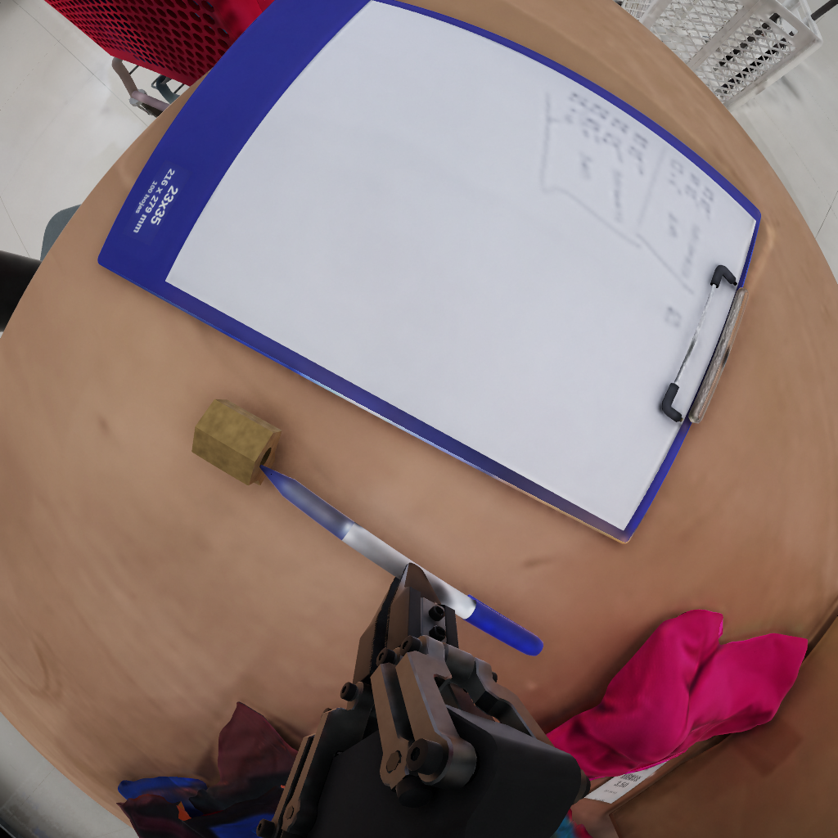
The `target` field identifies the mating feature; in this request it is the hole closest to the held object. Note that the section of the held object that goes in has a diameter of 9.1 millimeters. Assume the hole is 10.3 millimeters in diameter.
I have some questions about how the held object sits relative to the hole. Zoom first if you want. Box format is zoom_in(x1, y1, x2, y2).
zoom_in(250, 420, 350, 520)
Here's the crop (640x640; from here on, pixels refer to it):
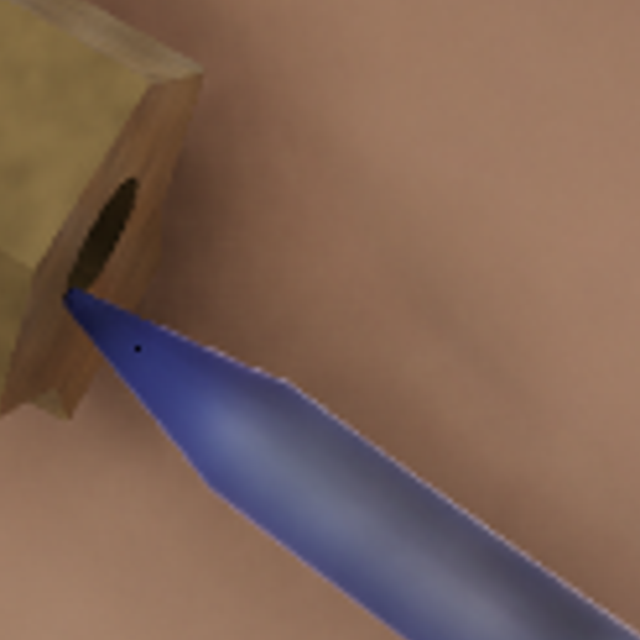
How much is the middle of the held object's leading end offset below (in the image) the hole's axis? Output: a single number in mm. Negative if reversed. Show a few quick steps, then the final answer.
Leading end at [68, 295], hole at [101, 241]
Gap along the axis ≈ 0.4 mm
Pushed straight in, it lands at [63, 292]
Its miss has a component of 62.6 px toward the bottom of the picture
Scale that way ≈ 14.38 px/mm
Offset = 62.6 / 14.38 = 4.4 mm
Final answer: 4.4
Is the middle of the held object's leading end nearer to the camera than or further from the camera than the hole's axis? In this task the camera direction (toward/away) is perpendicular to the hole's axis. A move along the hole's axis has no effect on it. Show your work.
Leading end at [68, 295], hole at [101, 241]
Gap along the axis ≈ 0.4 mm
Pushed straight in, it lands at [63, 292]
Its miss has a component of 10.0 px nearer to the camera
Scale that way ≈ 3.0 px/mm
Offset = 10.0 / 3.0 = 3.3 mm
Final answer: nearer
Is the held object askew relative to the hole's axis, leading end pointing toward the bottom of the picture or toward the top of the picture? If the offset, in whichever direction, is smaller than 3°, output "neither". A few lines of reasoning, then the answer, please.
Leading end at [68, 295]
30 mm back along its center line: [416, 561]
If it were straight, that would be at [449, 505]
The difference has a component of 65.7 px toward the bottom of the picture
At about 14.65 px/mm, that's 65.7 / 14.65 = 4.5 mm
Its rear end leans asin(4.5 / 30) = 9° that way, so its leading end points toward the top of the picture
Final answer: up
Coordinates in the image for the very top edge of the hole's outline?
[136, 176]
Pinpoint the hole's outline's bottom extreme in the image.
[66, 308]
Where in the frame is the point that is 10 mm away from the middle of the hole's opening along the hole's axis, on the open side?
[223, 310]
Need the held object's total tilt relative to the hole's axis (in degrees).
9
